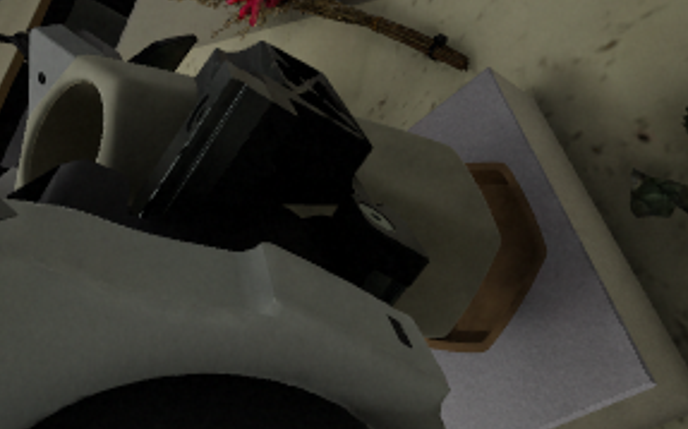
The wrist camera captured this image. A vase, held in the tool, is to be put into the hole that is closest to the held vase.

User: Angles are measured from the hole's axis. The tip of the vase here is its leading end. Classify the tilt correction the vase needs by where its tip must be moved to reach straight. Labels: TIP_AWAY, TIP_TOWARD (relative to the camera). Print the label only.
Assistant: TIP_TOWARD
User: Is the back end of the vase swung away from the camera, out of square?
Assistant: No
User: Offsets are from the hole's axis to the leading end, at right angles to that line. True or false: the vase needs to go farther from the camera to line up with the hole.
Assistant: True
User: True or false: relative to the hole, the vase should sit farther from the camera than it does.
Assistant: True
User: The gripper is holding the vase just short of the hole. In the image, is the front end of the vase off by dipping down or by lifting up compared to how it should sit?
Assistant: up
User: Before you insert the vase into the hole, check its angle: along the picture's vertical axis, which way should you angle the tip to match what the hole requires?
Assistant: Down
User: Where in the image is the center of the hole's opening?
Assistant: [450, 251]
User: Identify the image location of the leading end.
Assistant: [404, 236]
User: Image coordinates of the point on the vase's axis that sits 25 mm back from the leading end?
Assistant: [365, 226]
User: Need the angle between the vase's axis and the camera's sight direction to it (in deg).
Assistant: 32
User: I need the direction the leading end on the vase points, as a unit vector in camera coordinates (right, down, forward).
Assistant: [0.67, 0.29, 0.68]
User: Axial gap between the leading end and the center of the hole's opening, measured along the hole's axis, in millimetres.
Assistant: 35.9 mm
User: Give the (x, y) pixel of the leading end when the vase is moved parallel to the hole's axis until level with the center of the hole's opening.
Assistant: [464, 264]
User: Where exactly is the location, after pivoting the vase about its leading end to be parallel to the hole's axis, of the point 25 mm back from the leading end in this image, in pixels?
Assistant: [356, 215]
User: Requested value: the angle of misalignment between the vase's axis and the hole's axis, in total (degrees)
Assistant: 14
